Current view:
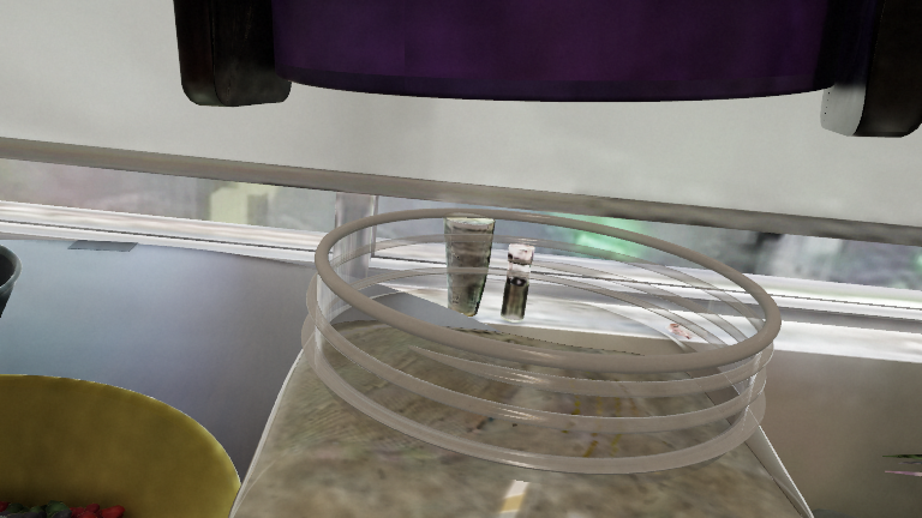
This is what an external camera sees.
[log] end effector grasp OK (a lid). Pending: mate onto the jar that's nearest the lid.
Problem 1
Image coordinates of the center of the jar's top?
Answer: (539, 260)
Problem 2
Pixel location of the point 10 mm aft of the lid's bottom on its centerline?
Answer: (547, 10)
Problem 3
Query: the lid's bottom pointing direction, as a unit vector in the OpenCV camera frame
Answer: [0.00, 0.94, 0.35]
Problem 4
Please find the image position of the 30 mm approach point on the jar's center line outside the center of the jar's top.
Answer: (561, 104)
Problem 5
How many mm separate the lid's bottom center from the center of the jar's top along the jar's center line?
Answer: 35.8 mm
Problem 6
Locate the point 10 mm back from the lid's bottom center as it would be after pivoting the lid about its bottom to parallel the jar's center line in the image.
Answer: (552, 10)
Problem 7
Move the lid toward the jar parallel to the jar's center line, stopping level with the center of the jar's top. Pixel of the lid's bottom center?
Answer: (520, 259)
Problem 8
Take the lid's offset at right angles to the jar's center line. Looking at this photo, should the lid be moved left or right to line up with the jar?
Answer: It should be moved right.
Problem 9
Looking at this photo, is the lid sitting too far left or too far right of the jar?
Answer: It's sitting too far left.
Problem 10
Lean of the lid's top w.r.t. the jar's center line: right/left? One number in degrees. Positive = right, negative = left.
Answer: -5
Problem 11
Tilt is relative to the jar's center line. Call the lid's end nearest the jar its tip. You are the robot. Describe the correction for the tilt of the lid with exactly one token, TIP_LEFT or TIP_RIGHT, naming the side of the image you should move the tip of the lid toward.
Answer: TIP_LEFT
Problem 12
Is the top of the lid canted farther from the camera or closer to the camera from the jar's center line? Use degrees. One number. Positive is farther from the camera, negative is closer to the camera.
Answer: -4
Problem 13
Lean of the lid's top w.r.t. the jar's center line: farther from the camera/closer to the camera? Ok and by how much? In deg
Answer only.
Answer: 4° closer
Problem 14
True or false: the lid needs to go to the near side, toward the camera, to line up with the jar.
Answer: False
